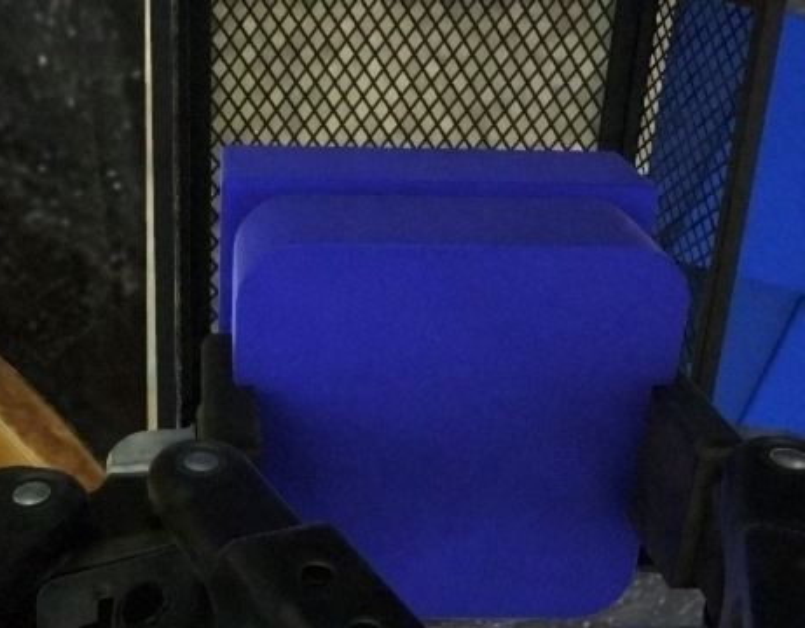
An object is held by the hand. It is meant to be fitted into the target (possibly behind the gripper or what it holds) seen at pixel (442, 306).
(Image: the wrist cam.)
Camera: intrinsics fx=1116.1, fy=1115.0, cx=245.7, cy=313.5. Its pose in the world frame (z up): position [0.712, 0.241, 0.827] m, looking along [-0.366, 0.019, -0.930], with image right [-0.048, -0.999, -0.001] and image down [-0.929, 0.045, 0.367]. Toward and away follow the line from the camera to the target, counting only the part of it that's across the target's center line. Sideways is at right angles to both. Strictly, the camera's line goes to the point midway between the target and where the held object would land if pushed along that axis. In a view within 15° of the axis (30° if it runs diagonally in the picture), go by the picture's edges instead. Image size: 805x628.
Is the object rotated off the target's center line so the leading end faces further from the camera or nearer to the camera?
Nearer
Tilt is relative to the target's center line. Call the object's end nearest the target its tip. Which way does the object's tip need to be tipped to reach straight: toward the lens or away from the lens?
Away from the lens, by 3°.
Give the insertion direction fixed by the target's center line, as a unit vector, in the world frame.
[0.00, 0.00, -1.00]
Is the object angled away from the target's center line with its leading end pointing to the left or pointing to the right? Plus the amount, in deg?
0°
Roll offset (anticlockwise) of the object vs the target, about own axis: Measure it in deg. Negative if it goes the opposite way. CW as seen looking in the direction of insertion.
-1
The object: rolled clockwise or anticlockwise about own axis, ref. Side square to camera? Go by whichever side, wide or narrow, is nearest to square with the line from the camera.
Clockwise
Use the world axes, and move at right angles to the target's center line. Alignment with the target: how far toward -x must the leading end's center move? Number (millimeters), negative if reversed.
-1.8
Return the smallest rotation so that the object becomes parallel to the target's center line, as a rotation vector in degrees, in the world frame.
[-1, 3, 0]
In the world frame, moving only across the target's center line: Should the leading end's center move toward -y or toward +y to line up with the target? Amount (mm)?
7.2 mm -y
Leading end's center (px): [404, 329]
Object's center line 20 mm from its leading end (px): [425, 384]
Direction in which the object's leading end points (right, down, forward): [-0.03, -0.41, 0.91]
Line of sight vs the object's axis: 27°
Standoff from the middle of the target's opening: 5.0 mm
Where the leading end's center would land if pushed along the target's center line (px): [401, 318]
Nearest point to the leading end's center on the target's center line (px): [447, 317]
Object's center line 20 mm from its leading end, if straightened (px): [421, 378]
